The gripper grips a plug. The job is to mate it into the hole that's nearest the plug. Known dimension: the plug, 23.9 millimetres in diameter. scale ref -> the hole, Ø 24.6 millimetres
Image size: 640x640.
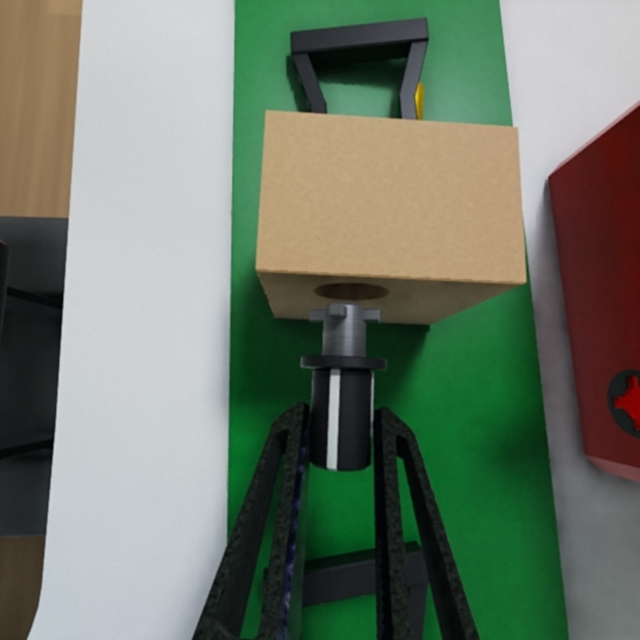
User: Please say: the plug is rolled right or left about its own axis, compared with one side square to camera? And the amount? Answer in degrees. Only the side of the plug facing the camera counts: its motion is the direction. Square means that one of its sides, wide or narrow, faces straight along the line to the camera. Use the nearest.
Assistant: right, 31°
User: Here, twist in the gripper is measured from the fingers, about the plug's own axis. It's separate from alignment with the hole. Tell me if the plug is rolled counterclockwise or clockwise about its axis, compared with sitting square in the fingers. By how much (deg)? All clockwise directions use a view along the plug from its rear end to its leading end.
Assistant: clockwise, 33°
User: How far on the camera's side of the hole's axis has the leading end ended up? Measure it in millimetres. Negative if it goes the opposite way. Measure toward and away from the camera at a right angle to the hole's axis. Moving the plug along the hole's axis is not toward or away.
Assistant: 13.3
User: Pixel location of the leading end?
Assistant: (345, 305)
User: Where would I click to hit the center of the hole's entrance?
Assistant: (351, 292)
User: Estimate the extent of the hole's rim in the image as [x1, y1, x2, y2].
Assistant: [313, 282, 389, 300]
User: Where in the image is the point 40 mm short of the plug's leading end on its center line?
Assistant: (340, 449)
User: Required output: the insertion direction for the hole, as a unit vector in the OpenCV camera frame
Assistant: [0.04, -0.99, 0.16]
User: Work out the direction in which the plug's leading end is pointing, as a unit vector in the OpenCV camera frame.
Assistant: [0.04, -0.99, 0.15]
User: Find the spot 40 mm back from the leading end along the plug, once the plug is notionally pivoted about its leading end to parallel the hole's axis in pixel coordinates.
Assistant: (341, 449)
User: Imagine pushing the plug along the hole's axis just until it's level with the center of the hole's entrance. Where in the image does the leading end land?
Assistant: (346, 281)
